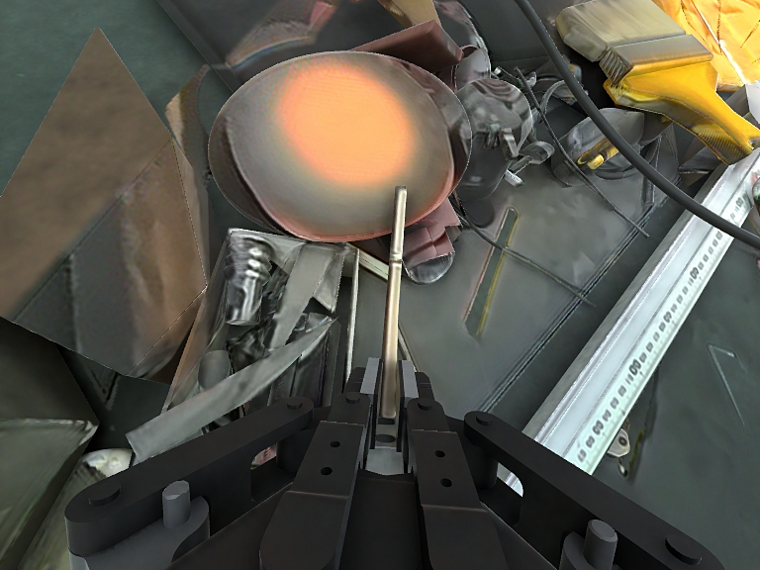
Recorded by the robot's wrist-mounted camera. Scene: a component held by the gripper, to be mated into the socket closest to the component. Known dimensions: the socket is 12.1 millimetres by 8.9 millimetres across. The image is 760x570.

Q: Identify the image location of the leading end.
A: [385, 416]
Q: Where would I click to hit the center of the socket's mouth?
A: [382, 421]
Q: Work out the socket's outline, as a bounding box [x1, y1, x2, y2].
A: [369, 417, 395, 424]
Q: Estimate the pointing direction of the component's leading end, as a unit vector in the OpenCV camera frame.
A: [-0.07, 0.98, -0.17]
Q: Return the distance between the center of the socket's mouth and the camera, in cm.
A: 16.4 cm
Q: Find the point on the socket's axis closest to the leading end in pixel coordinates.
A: [382, 415]
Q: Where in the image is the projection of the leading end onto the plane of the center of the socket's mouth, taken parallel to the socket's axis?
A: [385, 422]
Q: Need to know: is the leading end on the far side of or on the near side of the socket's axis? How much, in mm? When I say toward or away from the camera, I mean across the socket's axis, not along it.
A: near side, 1.8 mm
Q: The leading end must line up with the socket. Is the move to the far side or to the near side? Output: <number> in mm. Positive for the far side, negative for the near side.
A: 1.8
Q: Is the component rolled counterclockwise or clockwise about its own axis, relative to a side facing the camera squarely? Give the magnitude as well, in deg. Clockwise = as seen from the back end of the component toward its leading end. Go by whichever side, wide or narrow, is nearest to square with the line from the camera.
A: clockwise, 7 deg
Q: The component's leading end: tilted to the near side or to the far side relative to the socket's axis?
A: near side
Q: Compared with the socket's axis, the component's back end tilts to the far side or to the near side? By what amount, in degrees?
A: far side, 4 deg
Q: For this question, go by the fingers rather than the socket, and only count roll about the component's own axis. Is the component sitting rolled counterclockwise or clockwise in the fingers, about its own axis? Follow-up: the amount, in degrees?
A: clockwise, 7 deg
